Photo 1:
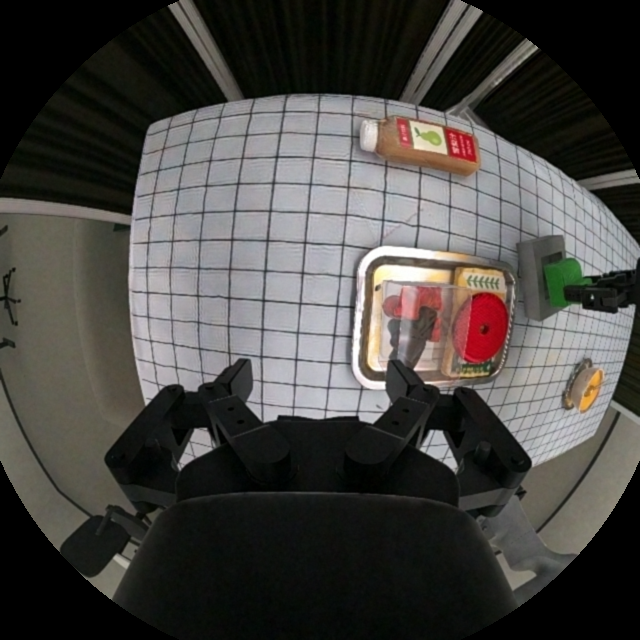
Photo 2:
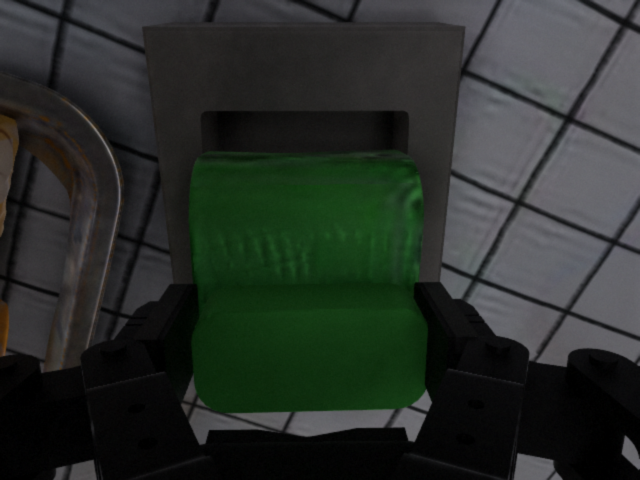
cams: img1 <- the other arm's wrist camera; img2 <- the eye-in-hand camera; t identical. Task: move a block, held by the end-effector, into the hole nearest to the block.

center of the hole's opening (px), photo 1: (554, 274)
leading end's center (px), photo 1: (557, 281)
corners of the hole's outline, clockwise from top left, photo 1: (540, 257), (561, 250), (565, 290), (544, 300)
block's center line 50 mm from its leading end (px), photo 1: (580, 280)
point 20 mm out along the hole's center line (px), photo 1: (563, 276)
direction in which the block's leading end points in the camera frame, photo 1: [0.04, -0.08, 1.00]
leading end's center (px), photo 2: (303, 244)
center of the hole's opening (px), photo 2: (305, 208)
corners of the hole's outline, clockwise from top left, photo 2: (198, 111), (410, 110), (398, 292), (214, 294)
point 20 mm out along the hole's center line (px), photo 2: (305, 231)
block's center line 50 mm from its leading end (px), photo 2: (304, 298)
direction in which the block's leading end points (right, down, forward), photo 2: [-0.03, -0.27, 0.96]
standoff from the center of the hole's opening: 6.5 mm
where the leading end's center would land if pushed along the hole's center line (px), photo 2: (303, 236)
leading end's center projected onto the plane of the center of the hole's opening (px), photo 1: (554, 281)
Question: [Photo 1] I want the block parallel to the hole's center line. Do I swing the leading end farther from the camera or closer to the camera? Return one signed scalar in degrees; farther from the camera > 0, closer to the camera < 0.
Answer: -1.4
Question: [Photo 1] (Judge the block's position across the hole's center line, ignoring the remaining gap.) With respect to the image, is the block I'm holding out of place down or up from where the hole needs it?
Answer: down
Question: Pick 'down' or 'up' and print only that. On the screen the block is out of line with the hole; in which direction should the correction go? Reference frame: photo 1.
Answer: up
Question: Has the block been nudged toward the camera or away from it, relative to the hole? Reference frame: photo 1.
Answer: Away from it
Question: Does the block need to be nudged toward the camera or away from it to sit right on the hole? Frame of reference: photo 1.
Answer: Toward it
